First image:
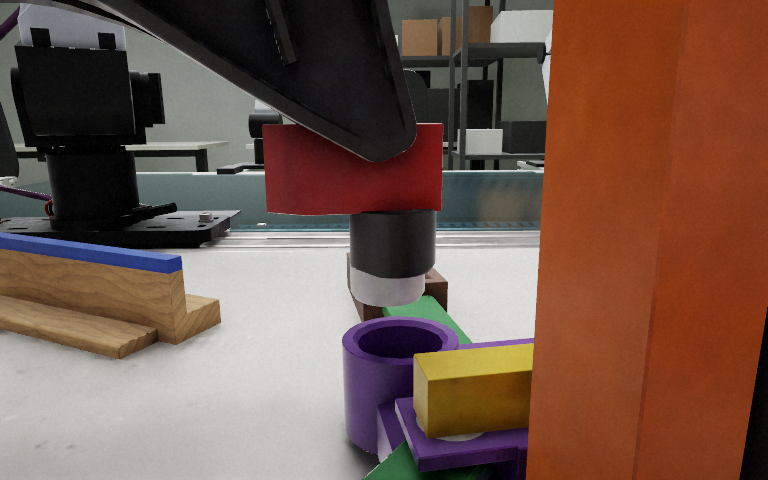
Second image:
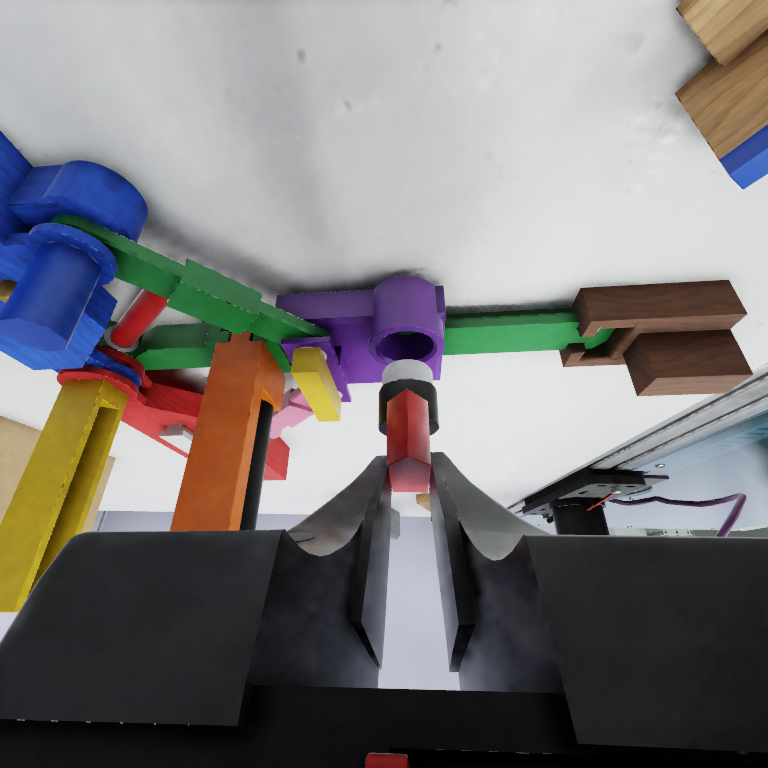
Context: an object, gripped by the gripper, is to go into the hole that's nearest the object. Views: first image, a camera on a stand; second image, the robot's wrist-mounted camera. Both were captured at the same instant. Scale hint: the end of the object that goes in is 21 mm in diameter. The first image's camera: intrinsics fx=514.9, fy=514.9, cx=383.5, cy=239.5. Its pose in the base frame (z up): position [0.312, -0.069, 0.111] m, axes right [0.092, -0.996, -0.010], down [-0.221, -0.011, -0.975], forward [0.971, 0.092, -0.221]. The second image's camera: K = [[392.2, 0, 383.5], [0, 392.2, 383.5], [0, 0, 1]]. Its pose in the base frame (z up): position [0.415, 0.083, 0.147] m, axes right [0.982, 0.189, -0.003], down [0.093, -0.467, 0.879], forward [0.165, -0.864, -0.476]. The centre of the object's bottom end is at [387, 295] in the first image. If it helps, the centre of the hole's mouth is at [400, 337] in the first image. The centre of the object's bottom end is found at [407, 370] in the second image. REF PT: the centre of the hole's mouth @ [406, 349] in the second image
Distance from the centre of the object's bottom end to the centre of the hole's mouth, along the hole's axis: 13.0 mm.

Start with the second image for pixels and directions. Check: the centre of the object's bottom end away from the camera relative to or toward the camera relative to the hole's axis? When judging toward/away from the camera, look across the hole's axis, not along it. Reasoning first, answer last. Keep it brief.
The second image: leading end at [407, 370], hole at [406, 349]
The first image: leading end at [387, 295], hole at [400, 337]
Let g be the gap along the axis, d the offset away from the second image's camera, and s the offset to the right in the second image
s ≈ 0.1 mm
In the second image it looks 8.8 mm out along the axis: 0.84 g + 0.55 d = 8.8
In the first image it looks -3.6 mm across the axis (right is positive): 0.98 d - 0.19 s = -3.6
Solving: g = 12.9 mm, d = -3.7 mm
Final answer: toward
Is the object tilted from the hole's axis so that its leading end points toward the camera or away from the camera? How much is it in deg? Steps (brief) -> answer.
Leading end at [407, 370]
30 mm back along its center line: [408, 437]
If it were straight, that would be at [409, 437]
The difference has a component of 0.1 px away from the camera
At about 0.92 px/mm, that's 0.1 / 0.92 = 0.1 mm
Its tail end leans asin(0.1 / 30) = 0° that way
Final answer: 0°
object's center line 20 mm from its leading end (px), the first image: [387, 227]
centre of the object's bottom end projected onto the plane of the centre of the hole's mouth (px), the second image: [406, 345]
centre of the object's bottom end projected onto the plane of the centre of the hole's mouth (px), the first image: [388, 338]
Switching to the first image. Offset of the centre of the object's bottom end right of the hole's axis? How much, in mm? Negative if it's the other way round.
-3.6
